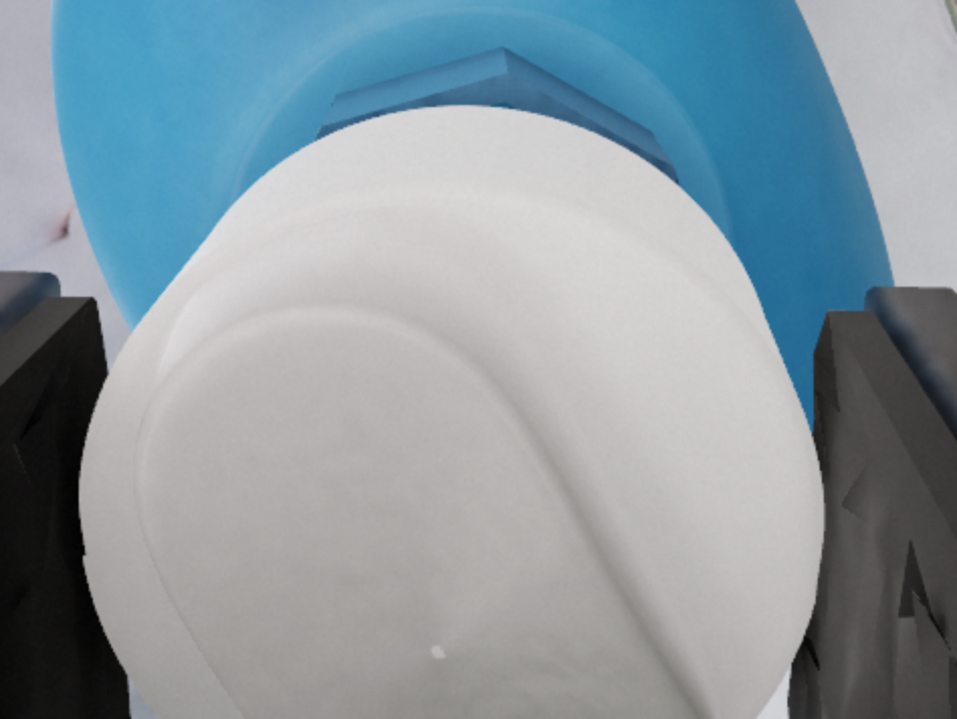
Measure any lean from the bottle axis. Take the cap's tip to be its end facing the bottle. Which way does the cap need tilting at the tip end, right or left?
Left

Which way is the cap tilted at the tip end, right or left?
Right

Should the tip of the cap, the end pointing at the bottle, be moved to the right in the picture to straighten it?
No

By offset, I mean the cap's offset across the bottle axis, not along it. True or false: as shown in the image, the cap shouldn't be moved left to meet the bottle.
True

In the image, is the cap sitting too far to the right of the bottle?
No

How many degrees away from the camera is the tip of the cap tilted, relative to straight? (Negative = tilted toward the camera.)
-4°

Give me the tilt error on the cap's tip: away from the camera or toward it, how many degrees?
Toward the camera, 4°

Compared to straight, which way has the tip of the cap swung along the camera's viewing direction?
Toward the camera

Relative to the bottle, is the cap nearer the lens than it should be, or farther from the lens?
Farther

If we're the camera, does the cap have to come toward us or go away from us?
toward us

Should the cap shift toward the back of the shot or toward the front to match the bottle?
Toward the front
